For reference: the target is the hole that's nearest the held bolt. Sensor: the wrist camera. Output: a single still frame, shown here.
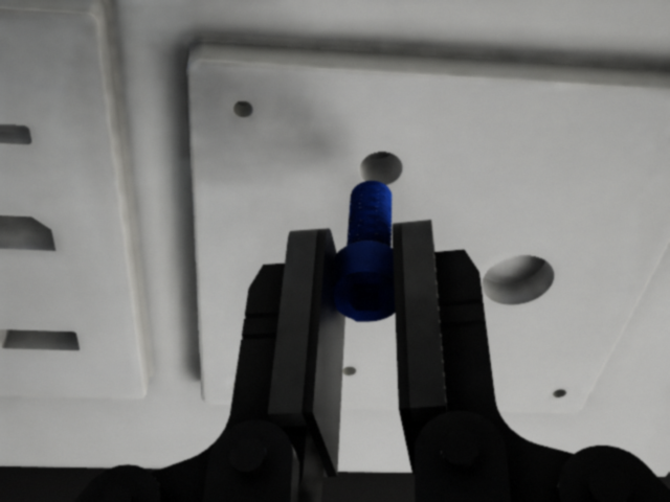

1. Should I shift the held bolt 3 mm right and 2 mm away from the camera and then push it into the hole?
Not yet. Tilt the held bolt's rear end 5° right and 2° away from the camera, pivoting on its leading end. Then make that move, and slide it straight in.
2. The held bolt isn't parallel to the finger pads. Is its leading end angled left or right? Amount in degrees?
0°
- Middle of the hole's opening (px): x=380, y=169
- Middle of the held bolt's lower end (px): x=371, y=196
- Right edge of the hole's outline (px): x=401, y=166
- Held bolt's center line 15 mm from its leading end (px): x=368, y=246
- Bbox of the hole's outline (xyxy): [359, 152, 401, 185]
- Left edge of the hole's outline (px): x=359, y=171
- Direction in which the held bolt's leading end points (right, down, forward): [0.06, -0.67, 0.74]
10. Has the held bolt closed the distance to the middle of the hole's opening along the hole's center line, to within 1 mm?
No
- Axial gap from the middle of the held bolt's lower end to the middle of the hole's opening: 11 mm
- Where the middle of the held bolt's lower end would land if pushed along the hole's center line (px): x=367, y=162
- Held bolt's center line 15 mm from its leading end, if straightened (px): x=376, y=248
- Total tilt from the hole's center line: 6°
